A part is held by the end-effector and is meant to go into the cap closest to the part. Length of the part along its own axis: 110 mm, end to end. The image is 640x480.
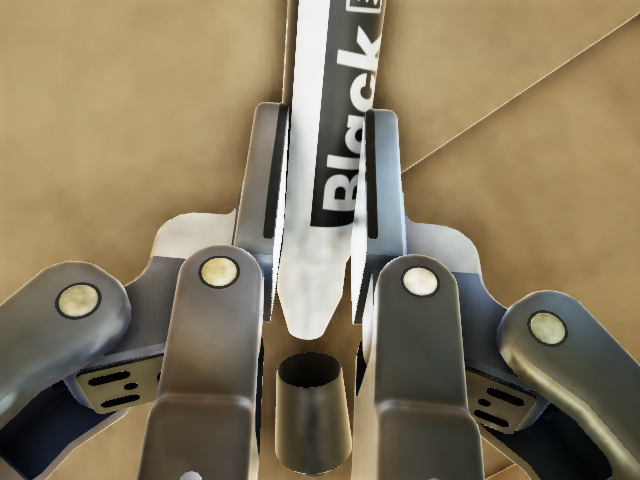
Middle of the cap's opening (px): (309, 370)
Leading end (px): (306, 330)
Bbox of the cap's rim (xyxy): [278, 353, 340, 388]
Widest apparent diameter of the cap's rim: 63 px
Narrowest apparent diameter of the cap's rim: 35 px
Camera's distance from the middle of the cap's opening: 14.5 cm
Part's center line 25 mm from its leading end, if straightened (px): (300, 226)
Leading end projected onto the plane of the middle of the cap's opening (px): (308, 370)
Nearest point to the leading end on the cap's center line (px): (306, 329)
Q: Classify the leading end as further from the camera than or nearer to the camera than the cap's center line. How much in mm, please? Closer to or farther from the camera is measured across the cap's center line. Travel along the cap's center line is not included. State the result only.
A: 0.4 mm nearer
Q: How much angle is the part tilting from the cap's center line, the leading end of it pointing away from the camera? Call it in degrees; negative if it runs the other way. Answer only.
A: 1
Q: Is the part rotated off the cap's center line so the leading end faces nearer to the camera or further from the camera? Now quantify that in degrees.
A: 1° further
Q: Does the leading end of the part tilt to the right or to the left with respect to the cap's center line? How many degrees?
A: 7° left
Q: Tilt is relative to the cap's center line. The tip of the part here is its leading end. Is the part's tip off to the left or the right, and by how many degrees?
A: The left, 7°
